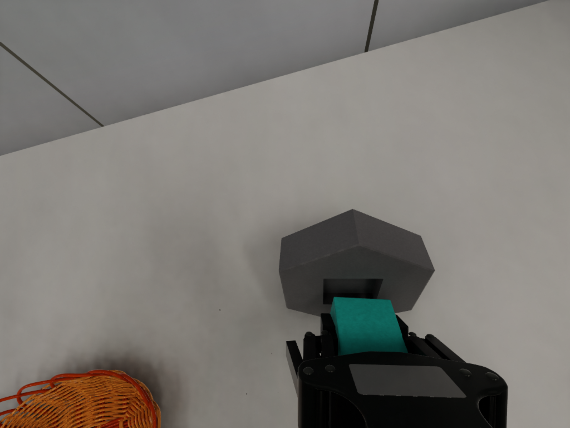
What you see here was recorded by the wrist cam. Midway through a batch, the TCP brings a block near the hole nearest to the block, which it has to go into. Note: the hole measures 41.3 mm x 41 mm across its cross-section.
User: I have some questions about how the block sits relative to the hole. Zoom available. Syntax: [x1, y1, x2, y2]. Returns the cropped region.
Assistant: [300, 250, 430, 380]
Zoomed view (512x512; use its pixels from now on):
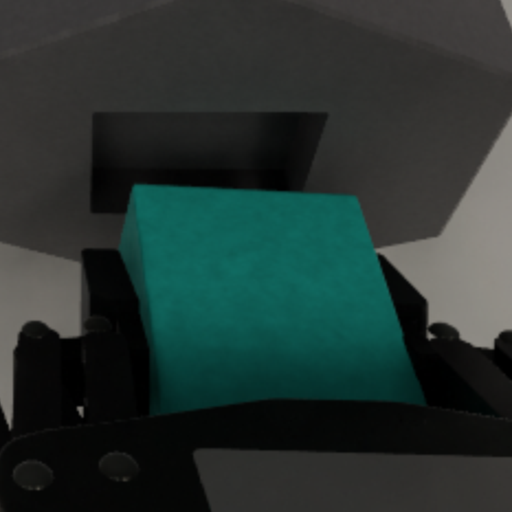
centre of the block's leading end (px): (223, 250)
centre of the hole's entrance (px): (199, 167)
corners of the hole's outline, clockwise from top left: (92, 112), (329, 112), (294, 216), (90, 213)
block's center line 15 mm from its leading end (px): (238, 327)
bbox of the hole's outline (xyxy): [90, 112, 329, 216]
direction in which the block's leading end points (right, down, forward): [0.04, -0.60, 0.80]
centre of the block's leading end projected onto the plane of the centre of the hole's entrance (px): (214, 188)

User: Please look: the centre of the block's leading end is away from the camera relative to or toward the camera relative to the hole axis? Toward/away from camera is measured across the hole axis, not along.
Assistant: away

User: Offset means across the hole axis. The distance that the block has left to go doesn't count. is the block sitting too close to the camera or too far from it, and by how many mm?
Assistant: too far from the camera, 9 mm

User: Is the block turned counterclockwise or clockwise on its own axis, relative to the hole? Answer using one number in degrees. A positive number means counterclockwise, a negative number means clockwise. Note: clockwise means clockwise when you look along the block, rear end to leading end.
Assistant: -6

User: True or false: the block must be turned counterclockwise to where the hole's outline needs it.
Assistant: True

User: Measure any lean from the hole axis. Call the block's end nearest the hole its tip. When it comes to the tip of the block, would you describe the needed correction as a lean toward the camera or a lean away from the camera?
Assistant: Toward

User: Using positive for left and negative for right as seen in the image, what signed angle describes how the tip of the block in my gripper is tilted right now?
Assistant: 3°

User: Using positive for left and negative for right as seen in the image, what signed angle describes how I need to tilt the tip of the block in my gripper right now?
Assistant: -3°

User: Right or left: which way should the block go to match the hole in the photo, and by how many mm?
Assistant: Left, 2 mm

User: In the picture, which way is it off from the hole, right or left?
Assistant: right

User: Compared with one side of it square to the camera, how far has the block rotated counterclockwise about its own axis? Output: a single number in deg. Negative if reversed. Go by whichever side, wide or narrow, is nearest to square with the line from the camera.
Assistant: -17
